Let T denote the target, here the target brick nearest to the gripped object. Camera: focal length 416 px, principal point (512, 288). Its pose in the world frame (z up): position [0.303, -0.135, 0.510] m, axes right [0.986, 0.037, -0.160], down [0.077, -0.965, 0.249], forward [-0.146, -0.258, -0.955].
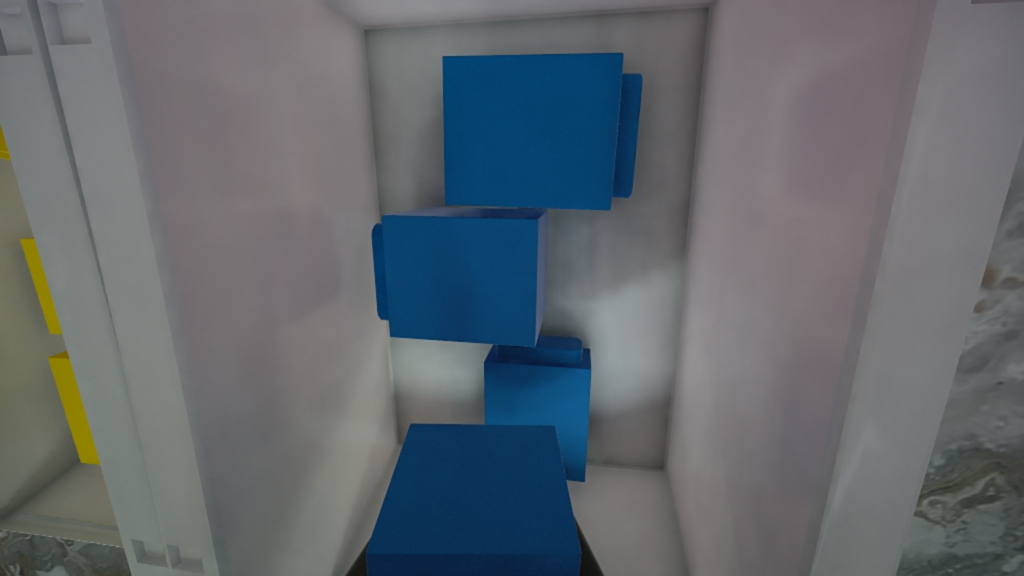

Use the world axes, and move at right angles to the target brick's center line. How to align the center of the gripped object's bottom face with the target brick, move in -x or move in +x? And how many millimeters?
9.1 mm +x
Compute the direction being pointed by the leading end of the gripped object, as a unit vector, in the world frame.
[-0.19, 0.03, -0.98]
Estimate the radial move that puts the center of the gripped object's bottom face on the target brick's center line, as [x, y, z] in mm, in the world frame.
[9.1, -0.5, 0.0]
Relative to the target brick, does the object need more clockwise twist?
No.
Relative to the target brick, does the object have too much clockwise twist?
Yes.
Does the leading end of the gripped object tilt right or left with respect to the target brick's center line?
left
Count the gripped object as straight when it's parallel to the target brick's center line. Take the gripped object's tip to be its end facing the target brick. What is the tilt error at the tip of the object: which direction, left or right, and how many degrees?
Left, 11°
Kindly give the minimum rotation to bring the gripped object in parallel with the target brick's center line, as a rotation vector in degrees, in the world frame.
[-2, -11, 0]
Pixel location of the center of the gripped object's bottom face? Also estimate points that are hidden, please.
(481, 495)
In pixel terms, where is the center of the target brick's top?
(535, 423)
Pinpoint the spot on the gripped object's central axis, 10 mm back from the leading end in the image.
(479, 531)
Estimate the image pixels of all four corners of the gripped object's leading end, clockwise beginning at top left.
(410, 422), (555, 424), (545, 559), (415, 558)
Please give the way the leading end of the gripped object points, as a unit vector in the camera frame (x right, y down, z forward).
[-0.03, -0.29, 0.96]
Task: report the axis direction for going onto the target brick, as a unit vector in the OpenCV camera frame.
[0.16, -0.25, 0.96]
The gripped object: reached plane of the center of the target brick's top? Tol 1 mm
no
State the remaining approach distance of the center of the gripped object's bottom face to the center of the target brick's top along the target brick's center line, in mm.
32.8 mm
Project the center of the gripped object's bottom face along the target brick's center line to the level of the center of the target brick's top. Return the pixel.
(506, 418)
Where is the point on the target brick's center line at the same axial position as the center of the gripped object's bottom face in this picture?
(520, 502)
